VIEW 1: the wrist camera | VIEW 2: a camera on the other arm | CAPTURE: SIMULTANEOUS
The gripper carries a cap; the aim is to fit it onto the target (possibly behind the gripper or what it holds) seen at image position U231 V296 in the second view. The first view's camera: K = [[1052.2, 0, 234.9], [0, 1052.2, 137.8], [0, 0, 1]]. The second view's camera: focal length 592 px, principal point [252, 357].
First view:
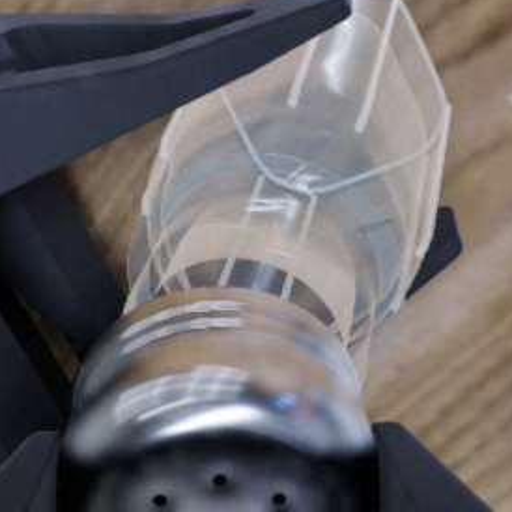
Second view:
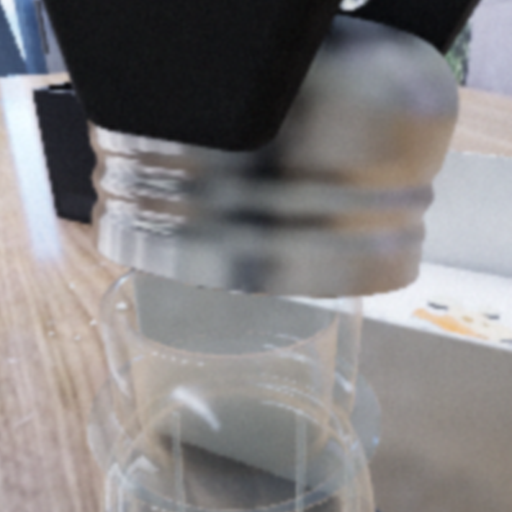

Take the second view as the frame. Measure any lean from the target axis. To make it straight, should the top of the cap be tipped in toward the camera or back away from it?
It should be tipped 11 degrees in toward the camera.
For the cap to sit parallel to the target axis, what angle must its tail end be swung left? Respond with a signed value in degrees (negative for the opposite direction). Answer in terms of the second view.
7
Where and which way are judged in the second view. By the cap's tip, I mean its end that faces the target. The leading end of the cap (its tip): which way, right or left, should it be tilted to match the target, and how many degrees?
Right, 7°
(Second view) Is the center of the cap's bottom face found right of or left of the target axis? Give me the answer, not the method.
Right
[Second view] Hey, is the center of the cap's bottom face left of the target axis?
No
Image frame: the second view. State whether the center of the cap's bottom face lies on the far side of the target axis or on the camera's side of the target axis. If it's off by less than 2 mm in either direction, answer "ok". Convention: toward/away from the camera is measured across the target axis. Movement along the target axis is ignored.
Camera's side
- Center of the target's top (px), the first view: [241, 349]
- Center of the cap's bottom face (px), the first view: [217, 409]
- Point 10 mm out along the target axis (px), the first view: [224, 399]
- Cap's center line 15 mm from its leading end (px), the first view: [219, 502]
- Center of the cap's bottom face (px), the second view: [256, 251]
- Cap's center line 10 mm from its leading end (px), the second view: [266, 150]
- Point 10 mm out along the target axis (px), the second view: [229, 211]
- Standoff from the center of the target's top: 6.8 mm
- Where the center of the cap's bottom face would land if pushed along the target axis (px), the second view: [256, 308]
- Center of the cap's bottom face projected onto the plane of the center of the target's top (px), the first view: [229, 375]
